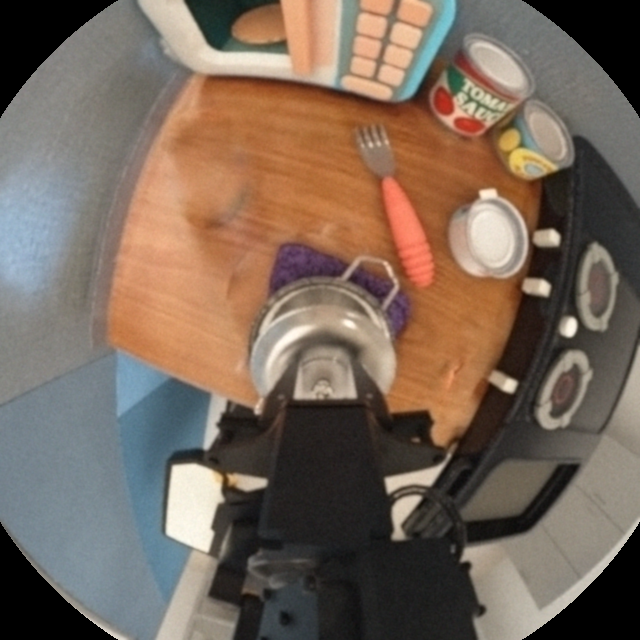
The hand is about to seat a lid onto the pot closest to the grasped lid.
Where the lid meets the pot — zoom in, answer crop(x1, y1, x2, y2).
crop(160, 170, 480, 490)
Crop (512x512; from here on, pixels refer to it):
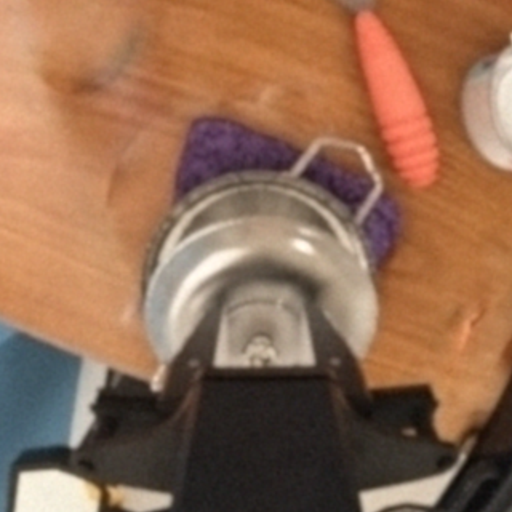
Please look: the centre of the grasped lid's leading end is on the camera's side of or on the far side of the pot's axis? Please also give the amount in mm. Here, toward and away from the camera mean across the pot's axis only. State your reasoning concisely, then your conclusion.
Leading end at (260, 325), pot at (257, 295)
Gap along the axis ≈ 11.4 mm
Pushed straight on, it lands at (260, 316)
Its miss has a component of 20.8 px away from the camera
Scale that way ≈ 2.19 px/mm
Offset = 20.8 / 2.19 = 9.5 mm
Answer: 9.5 mm to the far side
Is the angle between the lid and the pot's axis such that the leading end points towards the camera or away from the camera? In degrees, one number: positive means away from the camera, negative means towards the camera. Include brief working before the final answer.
Leading end at (260, 325)
10 mm back along its center line: (260, 340)
If it were straight, that would be at (260, 335)
The difference has a component of 5.8 px away from the camera
At about 2.36 px/mm, that's 5.8 / 2.36 = 2.5 mm
Its tail end leans asin(2.5 / 10) = 14° that way, so its leading end points towards the camera
Answer: -14
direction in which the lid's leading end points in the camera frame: [0.01, -0.40, 0.91]
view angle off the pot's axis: 17 degrees
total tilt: 14 degrees
